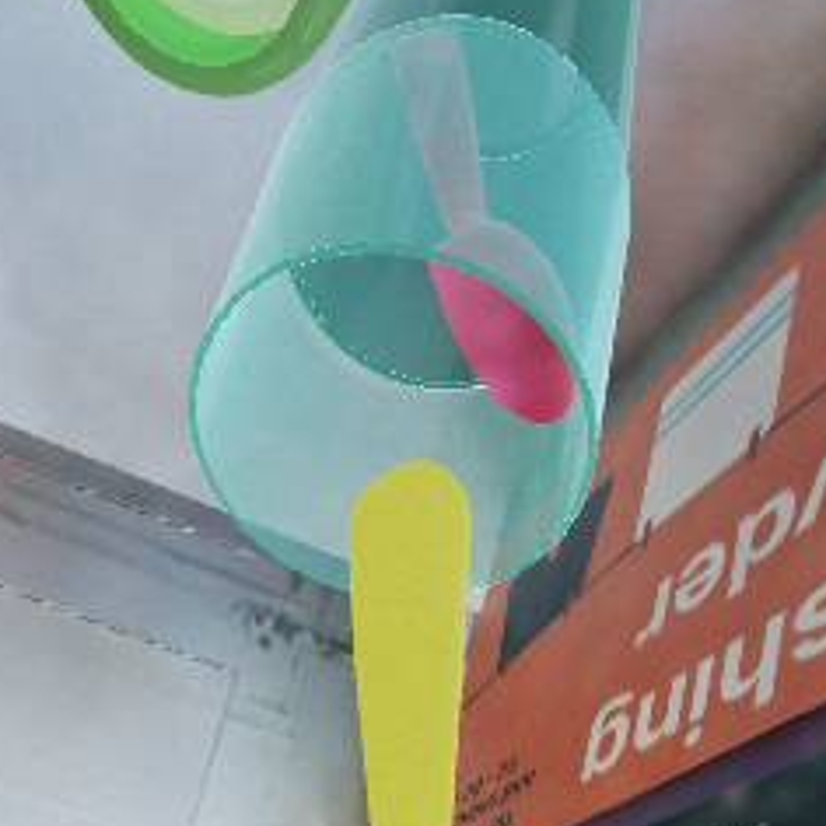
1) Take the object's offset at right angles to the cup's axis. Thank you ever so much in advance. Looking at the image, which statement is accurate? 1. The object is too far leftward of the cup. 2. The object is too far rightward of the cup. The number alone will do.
2
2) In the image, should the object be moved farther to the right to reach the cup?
No
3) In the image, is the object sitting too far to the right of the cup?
Yes
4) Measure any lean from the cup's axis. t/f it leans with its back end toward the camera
false
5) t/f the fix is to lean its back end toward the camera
true
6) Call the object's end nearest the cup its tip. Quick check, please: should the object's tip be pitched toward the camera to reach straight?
No
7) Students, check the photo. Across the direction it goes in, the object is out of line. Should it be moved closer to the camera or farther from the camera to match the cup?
Farther
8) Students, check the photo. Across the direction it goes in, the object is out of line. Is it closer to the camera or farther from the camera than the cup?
Closer
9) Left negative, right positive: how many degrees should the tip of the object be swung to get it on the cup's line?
11°
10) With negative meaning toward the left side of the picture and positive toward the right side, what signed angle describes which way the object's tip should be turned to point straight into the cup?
+11°
